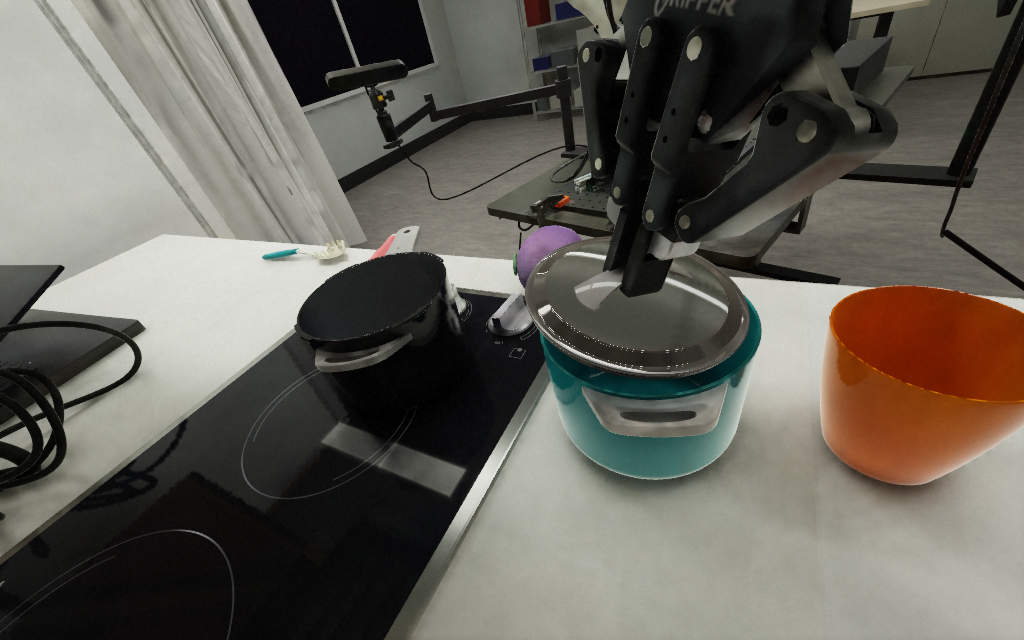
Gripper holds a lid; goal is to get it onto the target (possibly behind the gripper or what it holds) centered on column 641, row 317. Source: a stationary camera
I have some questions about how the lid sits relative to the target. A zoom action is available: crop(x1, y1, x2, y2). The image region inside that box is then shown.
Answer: crop(460, 120, 860, 520)
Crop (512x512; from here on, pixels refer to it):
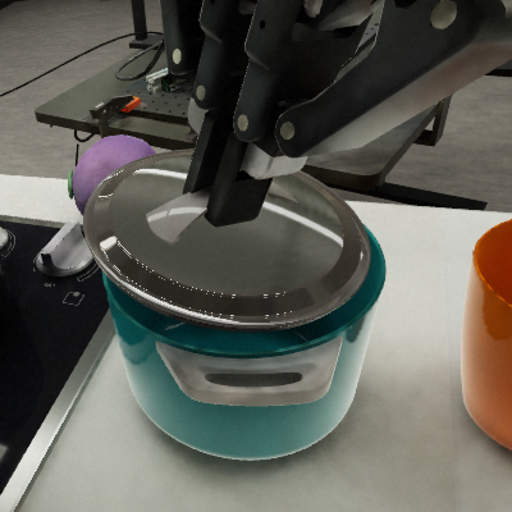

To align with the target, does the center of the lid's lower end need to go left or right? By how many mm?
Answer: right, 5.6 mm

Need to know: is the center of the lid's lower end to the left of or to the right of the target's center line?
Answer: left

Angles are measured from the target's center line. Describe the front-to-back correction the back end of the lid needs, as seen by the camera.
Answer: Leaning away from the camera

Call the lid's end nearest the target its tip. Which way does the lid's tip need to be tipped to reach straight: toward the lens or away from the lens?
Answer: Toward the lens, by 3°.

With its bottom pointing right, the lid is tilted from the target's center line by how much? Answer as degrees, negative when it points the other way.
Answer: -11

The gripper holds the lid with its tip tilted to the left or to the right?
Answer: The tip is tilted to the left.
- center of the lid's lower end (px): (218, 229)
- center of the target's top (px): (232, 253)
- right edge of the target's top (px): (384, 249)
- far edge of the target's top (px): (230, 183)
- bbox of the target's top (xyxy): [102, 183, 386, 354]
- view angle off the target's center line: 52°
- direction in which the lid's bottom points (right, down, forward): [0.03, 0.74, 0.67]
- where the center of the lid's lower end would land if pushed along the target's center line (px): (219, 252)
